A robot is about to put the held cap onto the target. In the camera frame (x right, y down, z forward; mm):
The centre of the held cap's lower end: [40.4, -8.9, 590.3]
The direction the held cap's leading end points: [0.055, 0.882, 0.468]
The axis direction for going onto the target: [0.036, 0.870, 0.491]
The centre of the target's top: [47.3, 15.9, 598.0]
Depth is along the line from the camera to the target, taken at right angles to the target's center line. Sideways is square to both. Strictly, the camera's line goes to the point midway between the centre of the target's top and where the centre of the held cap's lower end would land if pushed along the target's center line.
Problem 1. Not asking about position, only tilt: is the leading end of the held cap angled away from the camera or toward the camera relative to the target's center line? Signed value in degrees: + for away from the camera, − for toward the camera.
-1
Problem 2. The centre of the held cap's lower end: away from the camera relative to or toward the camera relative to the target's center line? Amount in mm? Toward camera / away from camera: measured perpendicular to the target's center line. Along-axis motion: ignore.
away, 5.1 mm
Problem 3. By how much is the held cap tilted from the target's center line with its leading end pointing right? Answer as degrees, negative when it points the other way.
1
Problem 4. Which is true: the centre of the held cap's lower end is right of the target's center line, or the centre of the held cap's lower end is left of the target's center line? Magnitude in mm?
left, 6.3 mm
